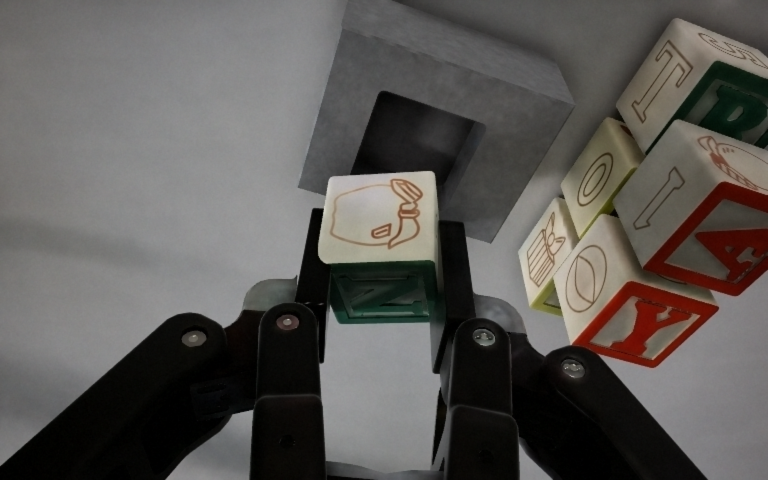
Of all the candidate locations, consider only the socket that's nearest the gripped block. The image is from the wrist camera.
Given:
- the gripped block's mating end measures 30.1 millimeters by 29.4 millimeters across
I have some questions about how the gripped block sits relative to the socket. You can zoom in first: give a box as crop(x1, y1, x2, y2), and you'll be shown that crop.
crop(270, 60, 570, 360)
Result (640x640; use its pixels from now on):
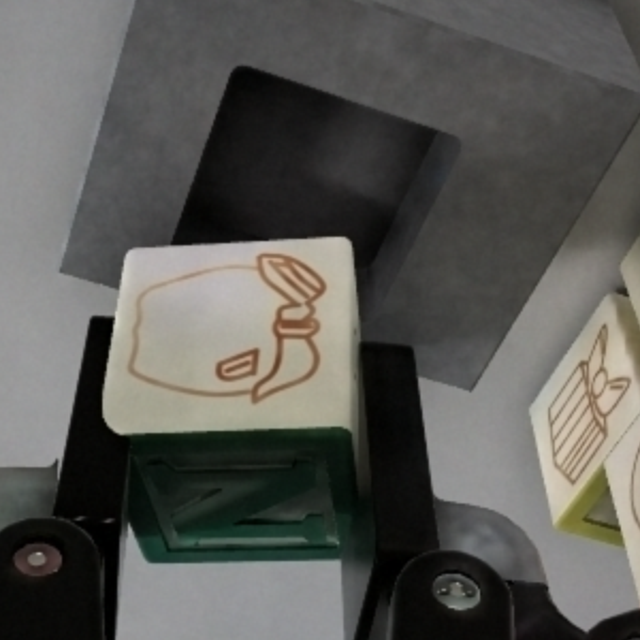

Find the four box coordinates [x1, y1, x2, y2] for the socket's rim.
[164, 61, 467, 324]

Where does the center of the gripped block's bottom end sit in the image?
(251, 314)

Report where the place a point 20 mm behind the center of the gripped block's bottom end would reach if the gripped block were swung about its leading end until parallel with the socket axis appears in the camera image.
(245, 411)

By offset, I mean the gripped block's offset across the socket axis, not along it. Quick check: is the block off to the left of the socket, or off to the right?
It's off to the left.

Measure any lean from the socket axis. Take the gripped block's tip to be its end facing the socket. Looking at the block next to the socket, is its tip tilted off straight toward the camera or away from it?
Its tip is tilted off toward the camera.

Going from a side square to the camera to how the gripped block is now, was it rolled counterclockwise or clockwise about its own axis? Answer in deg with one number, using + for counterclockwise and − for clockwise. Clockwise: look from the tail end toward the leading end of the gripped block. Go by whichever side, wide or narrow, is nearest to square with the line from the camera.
10

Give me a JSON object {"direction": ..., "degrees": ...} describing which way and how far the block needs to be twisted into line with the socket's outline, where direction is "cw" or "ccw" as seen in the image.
{"direction": "cw", "degrees": 26}

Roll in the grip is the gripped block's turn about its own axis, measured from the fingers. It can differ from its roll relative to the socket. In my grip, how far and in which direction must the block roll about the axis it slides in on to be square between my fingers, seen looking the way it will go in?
13° clockwise

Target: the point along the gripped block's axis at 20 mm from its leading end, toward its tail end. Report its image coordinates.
(244, 434)

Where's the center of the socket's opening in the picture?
(308, 203)

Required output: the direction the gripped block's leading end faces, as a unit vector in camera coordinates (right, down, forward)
[0.05, -0.80, 0.60]

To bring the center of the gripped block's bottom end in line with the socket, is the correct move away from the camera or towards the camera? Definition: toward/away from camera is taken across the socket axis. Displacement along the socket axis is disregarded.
towards

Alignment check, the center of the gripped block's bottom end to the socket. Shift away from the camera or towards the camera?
towards

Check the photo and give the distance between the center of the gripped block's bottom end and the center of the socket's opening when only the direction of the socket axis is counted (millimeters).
7.5

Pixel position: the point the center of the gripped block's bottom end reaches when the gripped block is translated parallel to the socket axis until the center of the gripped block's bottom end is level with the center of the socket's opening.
(253, 282)
